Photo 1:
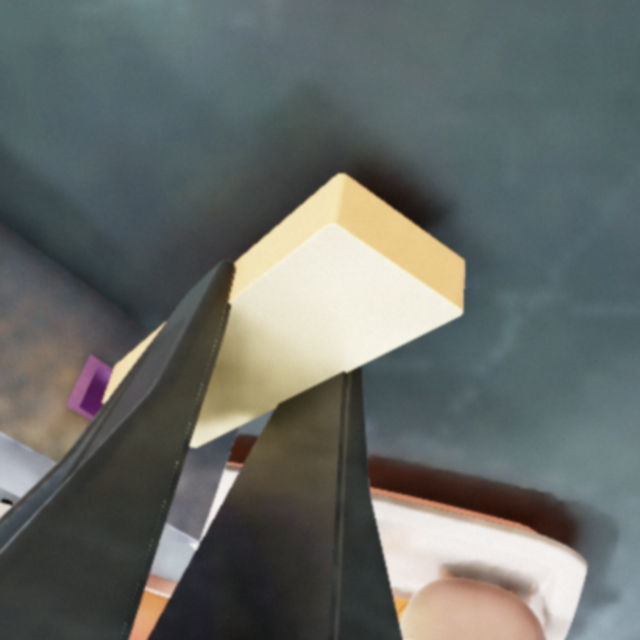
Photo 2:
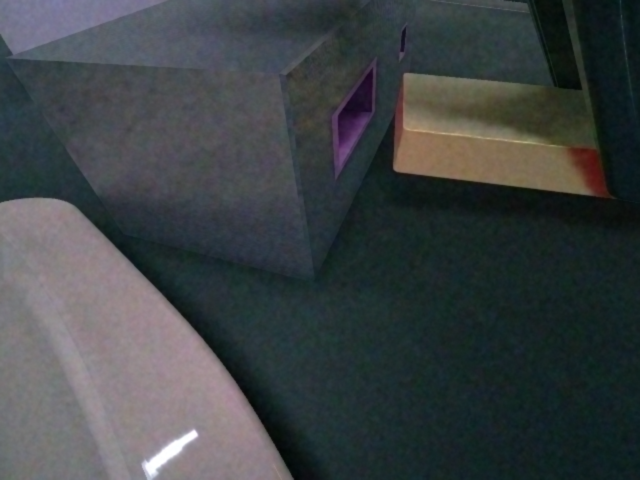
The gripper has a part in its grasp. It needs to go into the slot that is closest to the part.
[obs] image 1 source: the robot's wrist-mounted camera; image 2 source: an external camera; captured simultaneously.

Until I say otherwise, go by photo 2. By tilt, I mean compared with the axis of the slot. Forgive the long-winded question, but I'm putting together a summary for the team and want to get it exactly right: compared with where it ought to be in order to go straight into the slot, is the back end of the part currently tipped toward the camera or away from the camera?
Away
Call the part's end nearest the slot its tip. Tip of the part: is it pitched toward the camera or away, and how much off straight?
Toward, 13°
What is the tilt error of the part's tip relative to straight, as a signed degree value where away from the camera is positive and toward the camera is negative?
-13°
